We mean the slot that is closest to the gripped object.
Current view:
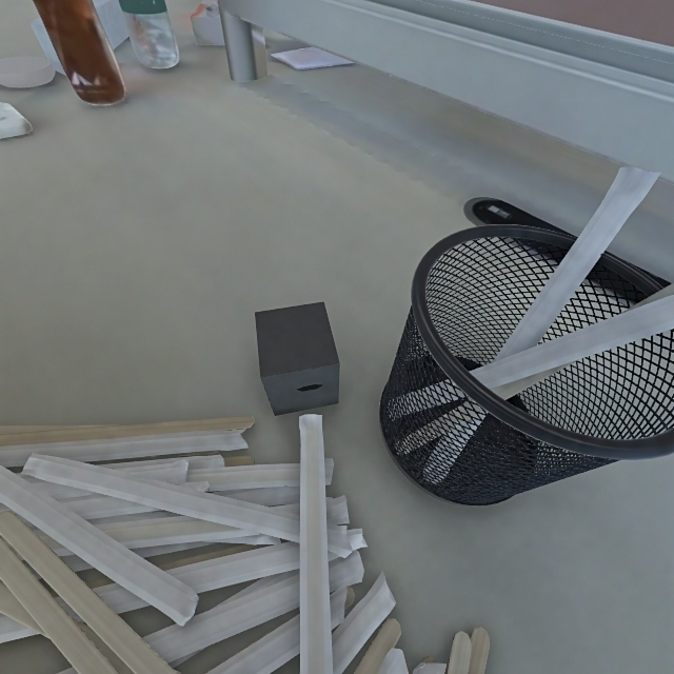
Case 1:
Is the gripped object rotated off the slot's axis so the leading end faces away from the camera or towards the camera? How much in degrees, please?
0 deg

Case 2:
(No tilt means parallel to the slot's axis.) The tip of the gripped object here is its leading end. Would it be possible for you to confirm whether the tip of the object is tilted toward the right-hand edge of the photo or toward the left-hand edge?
It is tilted toward the right-hand edge.

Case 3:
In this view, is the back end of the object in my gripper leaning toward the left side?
Yes

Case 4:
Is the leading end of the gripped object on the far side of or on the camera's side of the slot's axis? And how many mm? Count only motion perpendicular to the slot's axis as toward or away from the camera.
0.6 mm to the camera's side
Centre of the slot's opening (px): (309, 387)
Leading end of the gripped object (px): (310, 414)
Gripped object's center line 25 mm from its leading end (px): (311, 471)
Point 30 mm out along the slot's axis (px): (320, 447)
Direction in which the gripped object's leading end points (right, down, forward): [-0.06, -0.81, 0.59]
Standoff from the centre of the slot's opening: 14.2 mm
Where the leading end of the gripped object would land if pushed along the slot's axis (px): (306, 387)
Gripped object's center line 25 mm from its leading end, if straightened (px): (320, 469)
